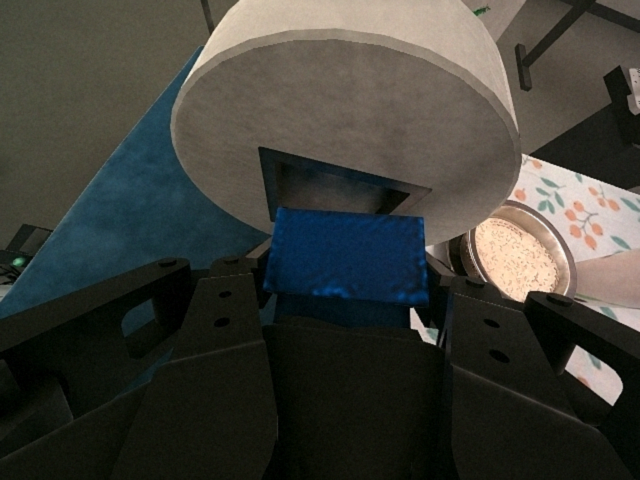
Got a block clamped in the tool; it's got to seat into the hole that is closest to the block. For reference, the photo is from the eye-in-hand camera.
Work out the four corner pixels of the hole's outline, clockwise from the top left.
[274, 160], [411, 193], [362, 238], [278, 219]
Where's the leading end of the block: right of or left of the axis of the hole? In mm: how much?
right, 10.4 mm
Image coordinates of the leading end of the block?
[344, 237]
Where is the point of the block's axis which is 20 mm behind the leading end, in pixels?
[342, 271]
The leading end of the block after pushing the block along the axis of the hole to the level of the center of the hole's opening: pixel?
[347, 212]
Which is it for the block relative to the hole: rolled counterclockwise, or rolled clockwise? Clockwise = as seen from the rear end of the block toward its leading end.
counterclockwise
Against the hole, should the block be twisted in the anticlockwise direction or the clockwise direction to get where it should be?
clockwise
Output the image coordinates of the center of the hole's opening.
[330, 209]
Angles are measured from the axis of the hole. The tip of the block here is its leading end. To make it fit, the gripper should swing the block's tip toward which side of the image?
Right
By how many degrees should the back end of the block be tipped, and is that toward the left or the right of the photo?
3°, toward the left.
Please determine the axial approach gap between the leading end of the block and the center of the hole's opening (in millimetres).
16.1 mm
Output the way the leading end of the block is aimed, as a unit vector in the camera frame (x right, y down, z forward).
[0.10, -0.94, 0.32]
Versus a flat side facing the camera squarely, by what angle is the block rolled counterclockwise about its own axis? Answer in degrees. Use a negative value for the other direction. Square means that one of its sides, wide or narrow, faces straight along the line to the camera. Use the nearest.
-2
